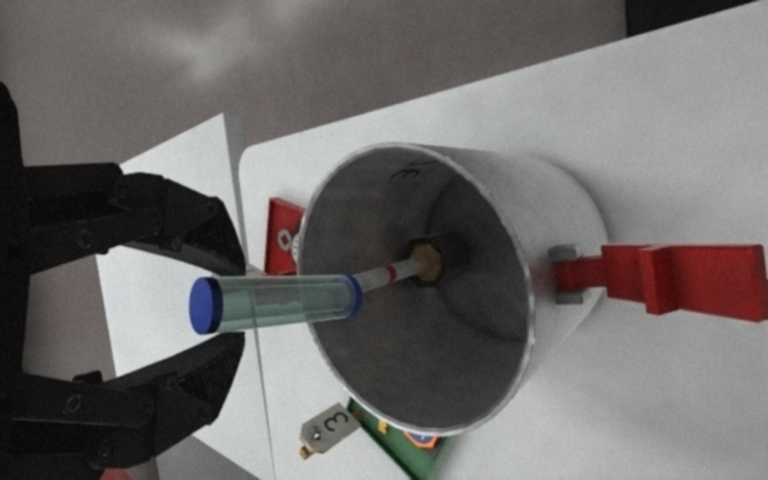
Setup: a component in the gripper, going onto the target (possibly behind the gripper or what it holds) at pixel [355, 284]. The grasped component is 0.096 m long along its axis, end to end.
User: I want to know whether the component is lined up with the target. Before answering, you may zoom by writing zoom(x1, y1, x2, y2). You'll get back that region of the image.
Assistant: zoom(270, 250, 370, 350)
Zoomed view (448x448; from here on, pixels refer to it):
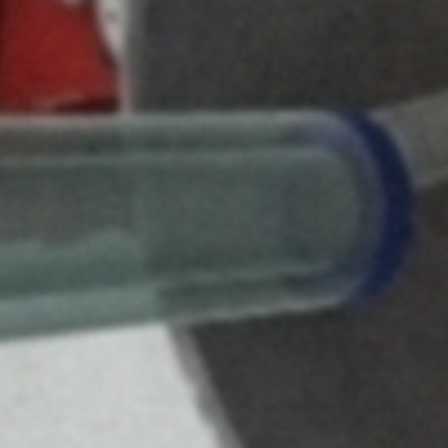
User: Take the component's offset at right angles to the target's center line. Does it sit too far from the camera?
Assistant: Yes.
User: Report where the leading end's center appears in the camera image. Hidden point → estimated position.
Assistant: (349, 206)
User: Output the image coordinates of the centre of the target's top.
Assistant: (381, 154)
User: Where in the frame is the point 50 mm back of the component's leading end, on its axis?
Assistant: (56, 225)
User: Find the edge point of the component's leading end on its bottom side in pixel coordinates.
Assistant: (365, 301)
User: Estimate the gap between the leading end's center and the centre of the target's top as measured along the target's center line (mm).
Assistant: 7 mm
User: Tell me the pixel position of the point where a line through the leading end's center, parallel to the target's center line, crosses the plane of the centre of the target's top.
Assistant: (381, 195)
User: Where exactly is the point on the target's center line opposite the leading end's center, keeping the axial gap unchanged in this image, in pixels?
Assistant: (349, 164)
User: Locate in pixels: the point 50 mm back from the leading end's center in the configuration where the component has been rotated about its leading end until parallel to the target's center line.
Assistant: (69, 301)
